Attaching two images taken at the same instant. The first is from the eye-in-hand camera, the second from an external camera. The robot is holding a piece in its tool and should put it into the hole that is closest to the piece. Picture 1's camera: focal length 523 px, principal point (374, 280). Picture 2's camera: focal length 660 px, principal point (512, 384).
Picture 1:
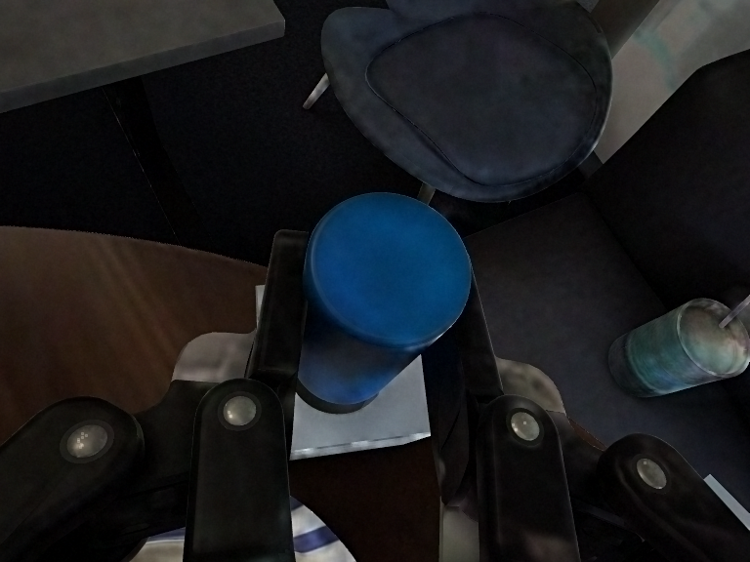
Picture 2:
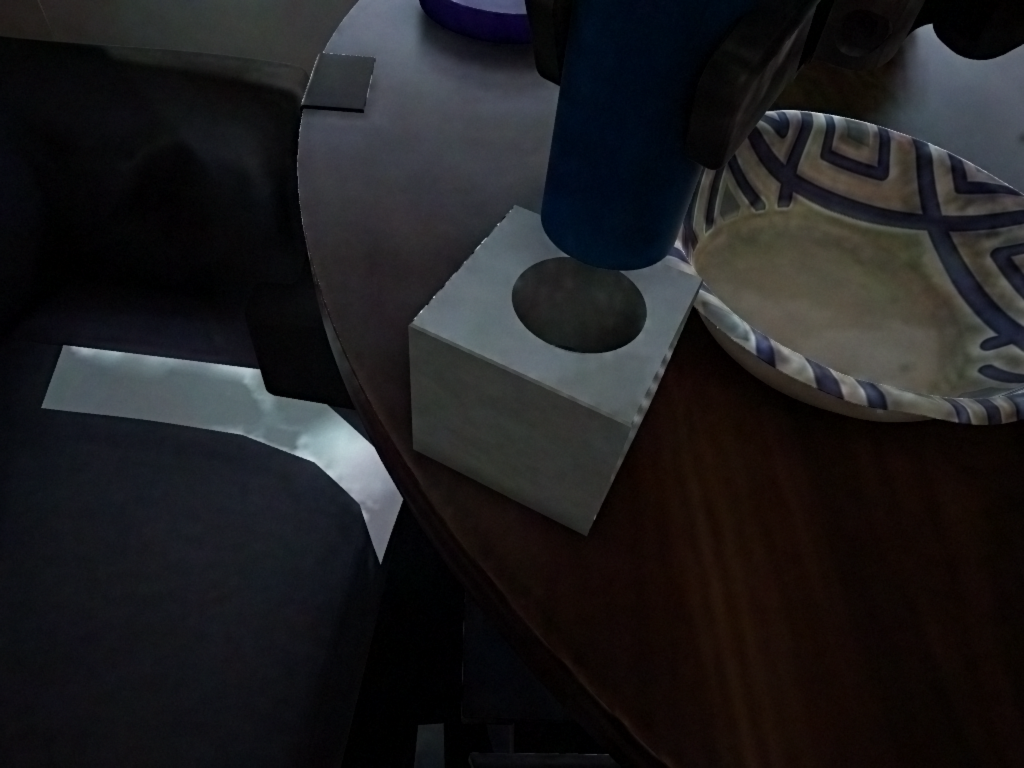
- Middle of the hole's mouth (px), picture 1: (338, 361)
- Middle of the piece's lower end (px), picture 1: (343, 351)
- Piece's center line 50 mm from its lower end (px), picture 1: (380, 284)
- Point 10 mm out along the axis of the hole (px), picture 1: (342, 354)
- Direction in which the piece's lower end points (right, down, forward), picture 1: [-0.19, 0.37, 0.91]
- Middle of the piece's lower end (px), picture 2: (607, 226)
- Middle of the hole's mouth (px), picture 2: (579, 302)
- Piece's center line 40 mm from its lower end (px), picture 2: (657, 32)
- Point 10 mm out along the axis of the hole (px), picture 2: (587, 270)
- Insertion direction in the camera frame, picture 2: [-0.09, 0.62, 0.78]
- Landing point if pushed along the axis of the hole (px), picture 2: (588, 299)
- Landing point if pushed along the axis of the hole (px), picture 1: (333, 368)
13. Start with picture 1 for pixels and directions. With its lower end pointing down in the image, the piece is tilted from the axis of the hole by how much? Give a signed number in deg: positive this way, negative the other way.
+1
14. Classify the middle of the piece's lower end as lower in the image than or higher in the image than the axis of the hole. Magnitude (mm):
Lower, 2.1 mm
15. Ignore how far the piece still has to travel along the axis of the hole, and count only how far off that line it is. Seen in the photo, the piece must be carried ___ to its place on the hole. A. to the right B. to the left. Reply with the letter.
A
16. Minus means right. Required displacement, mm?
-1.3 mm
